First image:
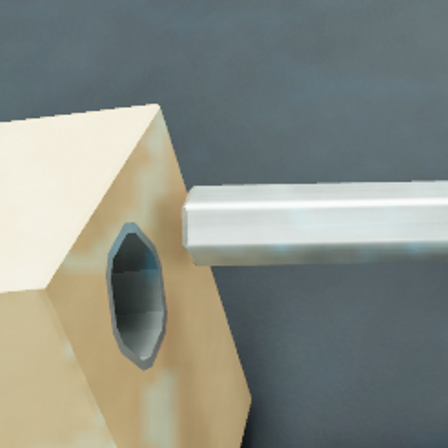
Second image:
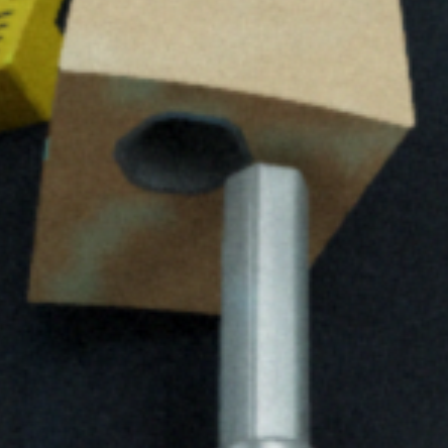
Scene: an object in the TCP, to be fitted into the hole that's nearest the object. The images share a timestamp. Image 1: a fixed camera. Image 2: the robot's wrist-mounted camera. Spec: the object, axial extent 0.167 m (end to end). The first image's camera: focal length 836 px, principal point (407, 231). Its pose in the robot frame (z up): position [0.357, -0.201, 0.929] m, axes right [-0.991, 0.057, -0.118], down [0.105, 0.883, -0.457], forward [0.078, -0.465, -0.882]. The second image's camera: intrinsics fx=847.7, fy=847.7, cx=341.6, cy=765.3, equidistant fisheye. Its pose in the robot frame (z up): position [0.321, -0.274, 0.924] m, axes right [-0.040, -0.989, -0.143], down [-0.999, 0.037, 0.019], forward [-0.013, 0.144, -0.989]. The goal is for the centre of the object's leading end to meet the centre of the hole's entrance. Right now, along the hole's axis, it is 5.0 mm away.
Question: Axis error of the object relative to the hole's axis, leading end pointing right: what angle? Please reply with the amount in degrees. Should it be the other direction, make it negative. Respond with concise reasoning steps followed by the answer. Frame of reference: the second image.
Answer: Leading end at (266, 180)
30 mm back along its center line: (264, 389)
If it were straight, that would be at (268, 379)
The difference has a component of 2.5 px left
At about 8.57 px/mm, that's 2.5 / 8.57 = 0.3 mm
Its rear end leans asin(0.3 / 30) = 1° that way, so its leading end points right
=> +1
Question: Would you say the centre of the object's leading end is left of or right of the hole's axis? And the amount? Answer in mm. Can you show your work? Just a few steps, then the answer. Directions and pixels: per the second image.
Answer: Leading end at (266, 180), hole at (182, 156)
Gap along the axis ≈ 5.0 mm
Pushed straight in, it lands at (266, 153)
Its miss has a component of 83.5 px right
Scale that way ≈ 7.72 px/mm
Offset = 83.5 / 7.72 = 10.8 mm
=> right, 10.8 mm
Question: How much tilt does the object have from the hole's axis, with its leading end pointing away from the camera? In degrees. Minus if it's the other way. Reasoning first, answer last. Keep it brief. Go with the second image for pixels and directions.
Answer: Leading end at (266, 180)
30 mm back along its center line: (264, 389)
If it were straight, that would be at (268, 379)
The difference has a component of 12.3 px away from the camera
At about 3.57 px/mm, that's 12.3 / 3.57 = 3.4 mm
Its rear end leans asin(3.4 / 30) = 7° that way, so its leading end points toward the camera
=> -7
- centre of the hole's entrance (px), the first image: (139, 295)
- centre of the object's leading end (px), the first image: (190, 226)
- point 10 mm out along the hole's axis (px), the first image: (217, 287)
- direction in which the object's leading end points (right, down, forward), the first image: [-1.00, 0.02, 0.00]
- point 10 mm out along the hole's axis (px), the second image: (179, 212)
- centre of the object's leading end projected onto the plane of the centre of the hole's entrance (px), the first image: (153, 230)
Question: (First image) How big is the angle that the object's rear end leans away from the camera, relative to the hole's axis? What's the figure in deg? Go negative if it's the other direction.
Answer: +4
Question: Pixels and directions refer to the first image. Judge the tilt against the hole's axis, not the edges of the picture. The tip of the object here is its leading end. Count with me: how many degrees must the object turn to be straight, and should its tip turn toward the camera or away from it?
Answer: 4 degrees, away from the camera.
